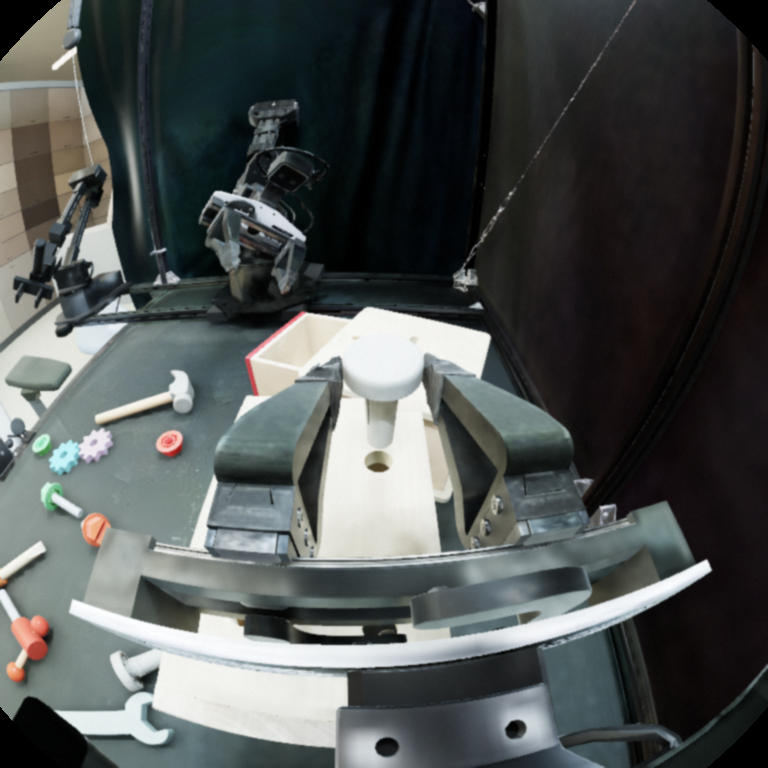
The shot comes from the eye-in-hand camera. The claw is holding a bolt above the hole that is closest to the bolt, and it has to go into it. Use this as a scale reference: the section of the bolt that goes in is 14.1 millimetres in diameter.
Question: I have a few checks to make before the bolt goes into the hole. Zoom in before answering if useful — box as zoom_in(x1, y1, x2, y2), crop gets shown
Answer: zoom_in(290, 360, 450, 520)
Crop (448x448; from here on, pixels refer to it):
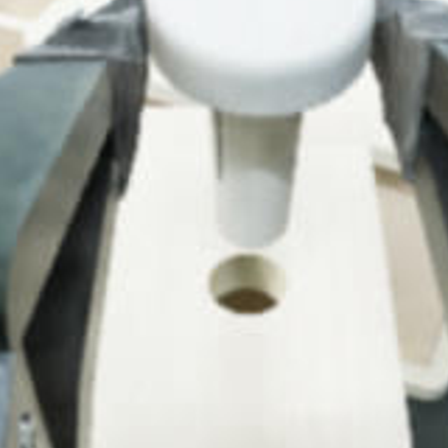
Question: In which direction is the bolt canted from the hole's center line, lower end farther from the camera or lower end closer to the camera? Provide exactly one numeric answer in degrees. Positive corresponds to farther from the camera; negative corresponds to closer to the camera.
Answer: 6.0
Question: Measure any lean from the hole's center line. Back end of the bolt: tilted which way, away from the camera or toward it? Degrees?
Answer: Toward the camera, 6.0°
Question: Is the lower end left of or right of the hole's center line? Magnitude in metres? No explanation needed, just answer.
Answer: 0.000 m
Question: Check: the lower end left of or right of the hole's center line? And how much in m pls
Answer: 0.000 m
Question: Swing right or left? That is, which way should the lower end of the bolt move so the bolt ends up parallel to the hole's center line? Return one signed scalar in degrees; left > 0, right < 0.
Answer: 0.0
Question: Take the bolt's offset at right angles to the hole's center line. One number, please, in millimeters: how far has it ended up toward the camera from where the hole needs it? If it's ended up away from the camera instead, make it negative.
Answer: +4 mm
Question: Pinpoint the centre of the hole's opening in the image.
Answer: (248, 283)
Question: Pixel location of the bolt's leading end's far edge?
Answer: (253, 191)
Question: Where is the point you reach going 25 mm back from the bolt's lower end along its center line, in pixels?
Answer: (255, 129)
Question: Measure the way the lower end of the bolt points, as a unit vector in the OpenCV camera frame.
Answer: [-0.04, 0.72, 0.69]
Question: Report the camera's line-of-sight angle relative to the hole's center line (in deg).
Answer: 39.5
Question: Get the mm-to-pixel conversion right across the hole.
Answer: 4.8
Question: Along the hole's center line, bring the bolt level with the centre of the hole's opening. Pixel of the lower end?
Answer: (248, 298)
